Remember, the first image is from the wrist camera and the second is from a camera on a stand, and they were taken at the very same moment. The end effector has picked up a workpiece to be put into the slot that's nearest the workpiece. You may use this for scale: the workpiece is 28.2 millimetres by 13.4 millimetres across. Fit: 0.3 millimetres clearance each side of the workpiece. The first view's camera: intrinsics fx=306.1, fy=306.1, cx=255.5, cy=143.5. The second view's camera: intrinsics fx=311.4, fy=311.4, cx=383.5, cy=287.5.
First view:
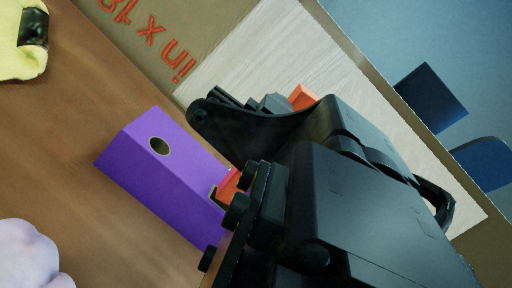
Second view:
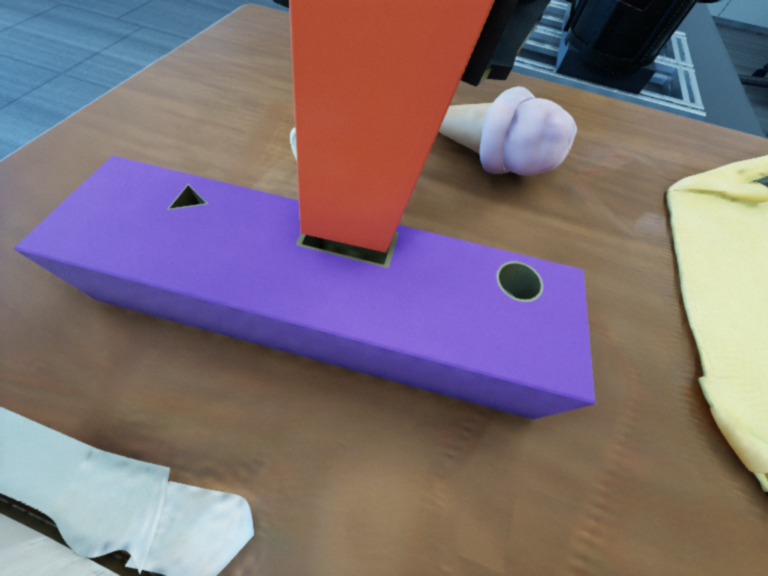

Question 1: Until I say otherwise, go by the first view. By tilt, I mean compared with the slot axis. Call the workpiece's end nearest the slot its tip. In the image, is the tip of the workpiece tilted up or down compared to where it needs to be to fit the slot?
down
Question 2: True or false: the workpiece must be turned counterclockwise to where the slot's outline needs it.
False
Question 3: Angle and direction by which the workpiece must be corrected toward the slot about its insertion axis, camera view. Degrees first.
8° clockwise
